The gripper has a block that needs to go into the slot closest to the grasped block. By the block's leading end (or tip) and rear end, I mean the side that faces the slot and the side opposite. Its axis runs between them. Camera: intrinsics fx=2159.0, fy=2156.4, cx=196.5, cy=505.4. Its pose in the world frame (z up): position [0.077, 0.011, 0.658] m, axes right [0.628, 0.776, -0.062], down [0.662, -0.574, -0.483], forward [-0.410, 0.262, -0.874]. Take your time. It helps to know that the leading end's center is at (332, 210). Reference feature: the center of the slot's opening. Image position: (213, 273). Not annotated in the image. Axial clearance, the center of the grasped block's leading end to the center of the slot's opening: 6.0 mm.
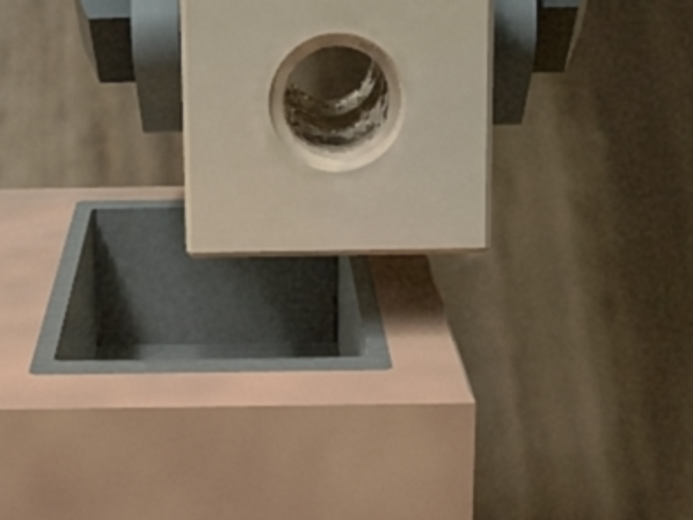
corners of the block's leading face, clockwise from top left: (209, 177), (447, 173), (490, 253), (186, 258)
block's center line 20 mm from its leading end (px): (331, 27)
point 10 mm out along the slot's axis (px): (211, 185)
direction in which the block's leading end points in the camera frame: [0.02, 0.96, 0.28]
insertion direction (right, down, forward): [0.02, 0.93, 0.37]
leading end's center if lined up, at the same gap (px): (212, 221)
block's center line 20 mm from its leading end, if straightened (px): (333, 29)
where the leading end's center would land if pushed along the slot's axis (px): (332, 262)
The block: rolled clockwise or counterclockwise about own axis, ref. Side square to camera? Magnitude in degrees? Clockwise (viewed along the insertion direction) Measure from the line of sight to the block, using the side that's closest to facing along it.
counterclockwise, 1 degree
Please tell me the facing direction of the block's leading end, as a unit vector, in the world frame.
[0.54, -0.46, -0.71]
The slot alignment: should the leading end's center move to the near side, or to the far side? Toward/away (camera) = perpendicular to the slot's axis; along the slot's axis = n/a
near side
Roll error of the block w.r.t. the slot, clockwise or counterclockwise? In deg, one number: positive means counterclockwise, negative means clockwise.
-2
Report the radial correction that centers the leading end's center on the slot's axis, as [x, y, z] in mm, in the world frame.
[-6.0, -12.2, 3.0]
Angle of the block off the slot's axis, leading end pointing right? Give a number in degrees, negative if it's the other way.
0
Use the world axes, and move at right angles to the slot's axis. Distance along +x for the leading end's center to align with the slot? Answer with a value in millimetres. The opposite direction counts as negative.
-6.0
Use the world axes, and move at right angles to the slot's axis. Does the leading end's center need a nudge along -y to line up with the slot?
yes
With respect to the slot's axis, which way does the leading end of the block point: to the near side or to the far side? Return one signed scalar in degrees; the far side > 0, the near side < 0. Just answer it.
-5
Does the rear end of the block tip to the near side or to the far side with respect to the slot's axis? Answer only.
far side
